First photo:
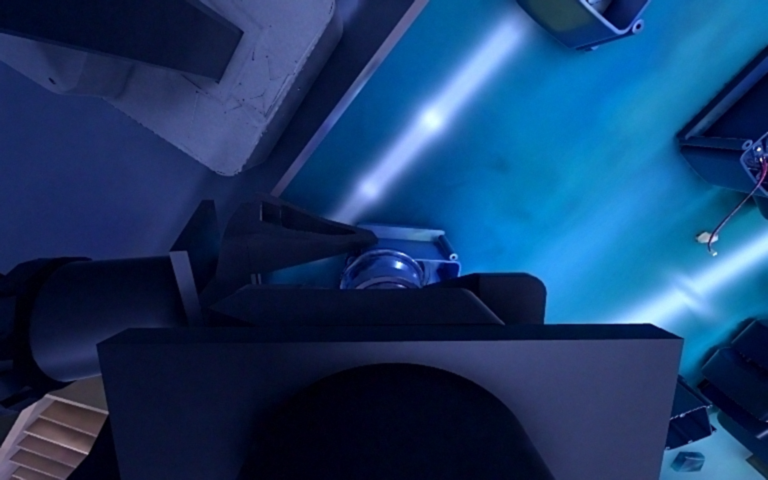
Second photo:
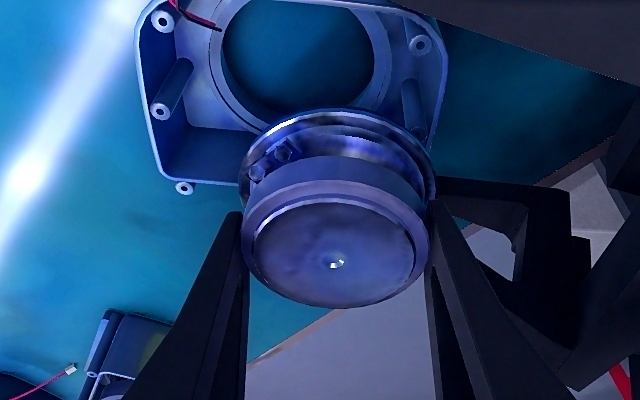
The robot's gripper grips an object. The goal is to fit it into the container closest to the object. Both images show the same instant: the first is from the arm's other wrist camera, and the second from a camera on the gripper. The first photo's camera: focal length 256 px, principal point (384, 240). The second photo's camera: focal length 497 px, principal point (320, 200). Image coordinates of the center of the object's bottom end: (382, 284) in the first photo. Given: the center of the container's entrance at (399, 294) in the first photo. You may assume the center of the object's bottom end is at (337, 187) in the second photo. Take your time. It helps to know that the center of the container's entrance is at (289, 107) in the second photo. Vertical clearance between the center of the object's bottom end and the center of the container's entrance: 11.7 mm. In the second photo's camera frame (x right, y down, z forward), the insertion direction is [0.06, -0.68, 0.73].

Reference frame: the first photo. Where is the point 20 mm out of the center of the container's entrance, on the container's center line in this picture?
(403, 314)

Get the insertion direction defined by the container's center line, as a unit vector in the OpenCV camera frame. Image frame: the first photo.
[-0.07, -0.44, 0.90]

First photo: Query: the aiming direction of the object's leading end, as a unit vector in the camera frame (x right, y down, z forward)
[-0.07, -0.44, 0.89]

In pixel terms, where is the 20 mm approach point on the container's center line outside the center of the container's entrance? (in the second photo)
(281, 153)

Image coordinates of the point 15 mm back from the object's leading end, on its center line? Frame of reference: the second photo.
(334, 227)

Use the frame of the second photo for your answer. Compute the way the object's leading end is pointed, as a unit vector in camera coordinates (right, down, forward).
[0.06, -0.68, 0.73]

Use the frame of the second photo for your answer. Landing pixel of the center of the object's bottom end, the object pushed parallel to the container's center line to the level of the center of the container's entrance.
(338, 161)

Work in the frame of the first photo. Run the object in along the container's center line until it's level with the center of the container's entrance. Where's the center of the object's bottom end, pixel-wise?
(381, 273)

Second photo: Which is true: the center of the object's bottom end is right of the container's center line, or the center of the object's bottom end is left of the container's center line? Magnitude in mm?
15.0 mm right

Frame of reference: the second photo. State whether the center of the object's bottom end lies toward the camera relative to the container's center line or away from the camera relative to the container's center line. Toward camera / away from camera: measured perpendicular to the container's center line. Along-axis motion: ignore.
away

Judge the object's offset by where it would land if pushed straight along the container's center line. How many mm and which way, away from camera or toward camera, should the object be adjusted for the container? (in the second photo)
16.1 mm toward the camera.

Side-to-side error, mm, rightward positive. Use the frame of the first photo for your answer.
-10.3 mm
